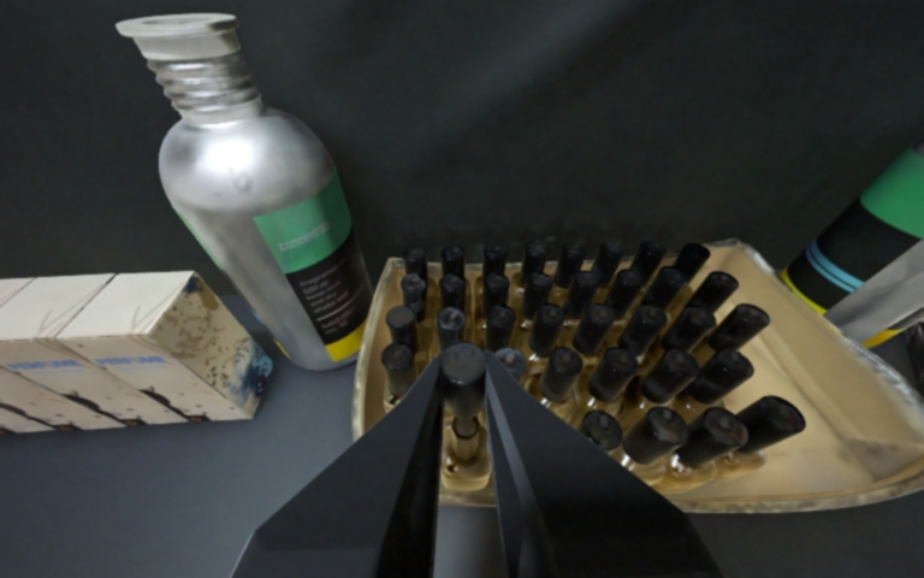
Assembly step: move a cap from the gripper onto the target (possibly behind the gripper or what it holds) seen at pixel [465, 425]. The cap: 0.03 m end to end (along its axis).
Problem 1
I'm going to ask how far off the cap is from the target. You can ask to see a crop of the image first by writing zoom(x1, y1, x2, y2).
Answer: zoom(390, 350, 520, 480)
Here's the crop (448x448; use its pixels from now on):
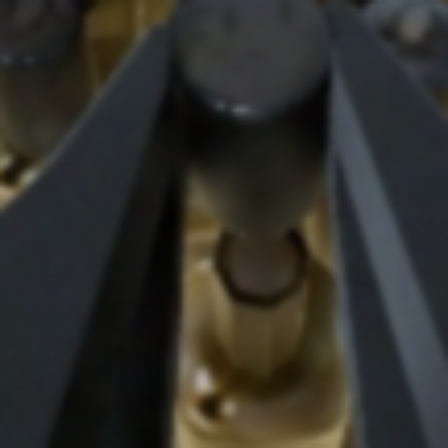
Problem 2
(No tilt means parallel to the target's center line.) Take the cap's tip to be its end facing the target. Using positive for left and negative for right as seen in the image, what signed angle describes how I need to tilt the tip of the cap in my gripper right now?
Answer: 2°
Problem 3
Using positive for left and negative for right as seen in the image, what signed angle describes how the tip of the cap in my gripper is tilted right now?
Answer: -2°
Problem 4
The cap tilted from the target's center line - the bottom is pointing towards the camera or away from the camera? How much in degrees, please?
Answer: Away, 2 deg
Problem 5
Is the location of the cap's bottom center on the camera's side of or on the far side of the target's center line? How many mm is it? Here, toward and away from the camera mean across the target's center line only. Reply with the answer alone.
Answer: Far side, 4 mm
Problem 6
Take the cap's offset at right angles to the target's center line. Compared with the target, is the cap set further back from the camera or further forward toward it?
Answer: Further back
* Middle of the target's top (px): (261, 258)
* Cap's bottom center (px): (259, 167)
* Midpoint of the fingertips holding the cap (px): (251, 59)
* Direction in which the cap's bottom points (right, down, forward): [0.03, 0.67, 0.74]
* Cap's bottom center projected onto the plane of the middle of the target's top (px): (258, 222)
